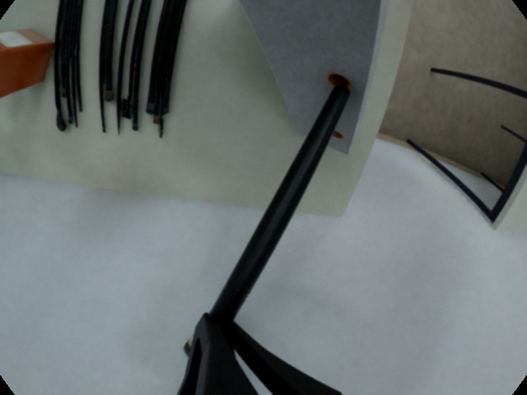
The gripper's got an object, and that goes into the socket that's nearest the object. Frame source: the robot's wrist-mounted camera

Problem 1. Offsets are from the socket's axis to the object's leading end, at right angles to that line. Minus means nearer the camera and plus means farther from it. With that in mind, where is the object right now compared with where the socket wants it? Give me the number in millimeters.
+3 mm
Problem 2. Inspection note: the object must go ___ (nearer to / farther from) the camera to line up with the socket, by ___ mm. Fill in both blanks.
Nearer to, 3 mm
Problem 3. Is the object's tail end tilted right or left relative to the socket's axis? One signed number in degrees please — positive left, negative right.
1
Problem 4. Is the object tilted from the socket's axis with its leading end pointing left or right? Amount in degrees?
Right, 1°
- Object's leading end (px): (342, 89)
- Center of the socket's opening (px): (338, 81)
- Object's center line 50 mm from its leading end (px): (300, 173)
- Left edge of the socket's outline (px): (328, 76)
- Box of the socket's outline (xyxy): [328, 73, 349, 88]
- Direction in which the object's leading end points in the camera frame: [0.47, -0.88, -0.05]
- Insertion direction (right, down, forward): [0.46, -0.89, -0.04]
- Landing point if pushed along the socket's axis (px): (343, 87)
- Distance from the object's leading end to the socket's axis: 5 mm
